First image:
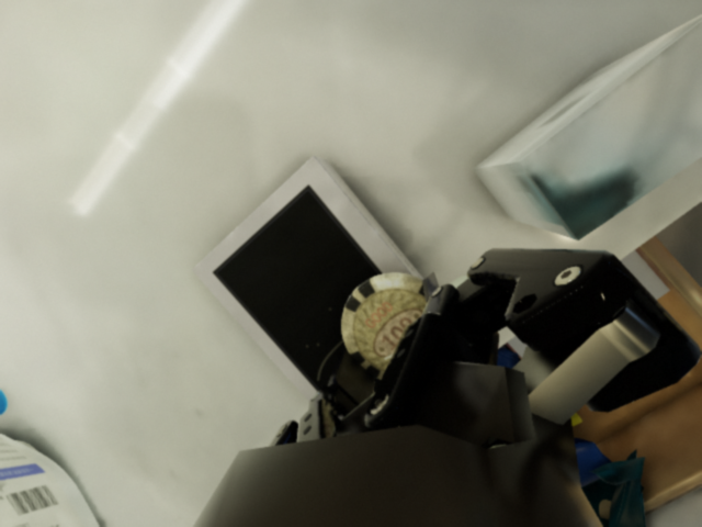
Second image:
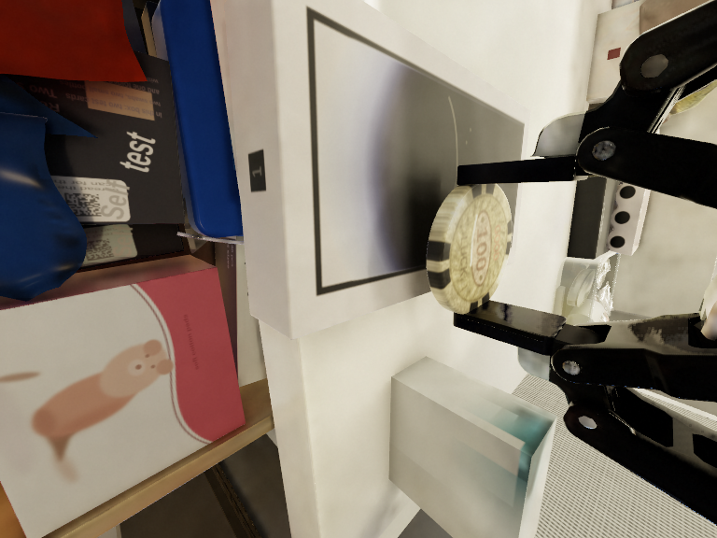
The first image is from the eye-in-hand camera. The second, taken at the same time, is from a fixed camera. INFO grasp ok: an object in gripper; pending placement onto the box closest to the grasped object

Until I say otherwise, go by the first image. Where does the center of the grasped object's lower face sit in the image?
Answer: (398, 326)

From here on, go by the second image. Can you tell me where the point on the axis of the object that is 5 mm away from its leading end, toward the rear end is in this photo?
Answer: (477, 249)

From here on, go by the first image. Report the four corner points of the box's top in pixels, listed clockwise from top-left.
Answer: (190, 269), (313, 154), (521, 407), (382, 486)

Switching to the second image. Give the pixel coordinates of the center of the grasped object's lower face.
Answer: (466, 247)

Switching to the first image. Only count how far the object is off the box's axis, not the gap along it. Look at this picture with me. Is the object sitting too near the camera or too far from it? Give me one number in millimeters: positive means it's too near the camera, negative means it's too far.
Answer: +17 mm

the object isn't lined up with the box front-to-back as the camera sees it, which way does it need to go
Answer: back, away from the camera

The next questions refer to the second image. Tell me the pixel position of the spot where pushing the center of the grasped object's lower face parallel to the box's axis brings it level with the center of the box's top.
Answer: (443, 245)

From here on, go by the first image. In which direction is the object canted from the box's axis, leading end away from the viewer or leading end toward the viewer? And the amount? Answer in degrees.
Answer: Toward, 1°

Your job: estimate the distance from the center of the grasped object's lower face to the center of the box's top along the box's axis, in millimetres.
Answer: 11 mm

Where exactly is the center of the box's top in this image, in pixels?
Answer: (351, 337)

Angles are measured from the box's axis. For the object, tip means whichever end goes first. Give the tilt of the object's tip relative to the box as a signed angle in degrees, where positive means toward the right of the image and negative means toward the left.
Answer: -2°

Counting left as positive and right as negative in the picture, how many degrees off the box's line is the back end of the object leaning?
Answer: -2°

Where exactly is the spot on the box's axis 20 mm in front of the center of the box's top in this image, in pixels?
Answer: (346, 353)

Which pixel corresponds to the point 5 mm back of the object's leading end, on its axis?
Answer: (398, 331)

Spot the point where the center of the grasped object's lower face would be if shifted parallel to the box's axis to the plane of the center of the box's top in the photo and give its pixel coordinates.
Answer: (398, 318)

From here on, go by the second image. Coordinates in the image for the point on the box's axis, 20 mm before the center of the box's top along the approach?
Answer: (499, 180)

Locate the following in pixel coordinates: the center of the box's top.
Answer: (454, 183)

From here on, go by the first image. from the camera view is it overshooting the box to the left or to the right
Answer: to the right

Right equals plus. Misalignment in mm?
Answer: 23 mm
